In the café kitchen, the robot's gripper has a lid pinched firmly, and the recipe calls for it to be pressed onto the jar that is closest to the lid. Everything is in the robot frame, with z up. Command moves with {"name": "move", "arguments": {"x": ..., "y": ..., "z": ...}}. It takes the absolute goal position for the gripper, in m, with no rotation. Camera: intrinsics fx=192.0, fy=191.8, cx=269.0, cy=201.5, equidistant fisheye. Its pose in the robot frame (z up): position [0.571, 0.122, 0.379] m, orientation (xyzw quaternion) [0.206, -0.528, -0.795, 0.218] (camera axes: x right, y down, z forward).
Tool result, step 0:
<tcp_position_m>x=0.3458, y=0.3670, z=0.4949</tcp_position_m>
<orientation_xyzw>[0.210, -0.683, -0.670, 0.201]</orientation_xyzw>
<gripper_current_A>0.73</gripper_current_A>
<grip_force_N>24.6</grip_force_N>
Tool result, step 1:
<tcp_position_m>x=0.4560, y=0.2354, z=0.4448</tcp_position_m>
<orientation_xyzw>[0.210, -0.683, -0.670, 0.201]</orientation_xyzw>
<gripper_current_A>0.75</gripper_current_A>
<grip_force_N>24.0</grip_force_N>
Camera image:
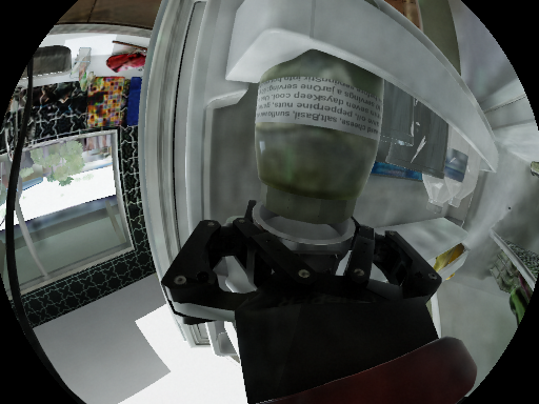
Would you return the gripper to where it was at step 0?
{"name": "move", "arguments": {"x": 0.3458, "y": 0.3670, "z": 0.4949}}

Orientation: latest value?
[0.210, -0.683, -0.670, 0.201]

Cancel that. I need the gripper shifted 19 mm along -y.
{"name": "move", "arguments": {"x": 0.4560, "y": 0.2164, "z": 0.4448}}
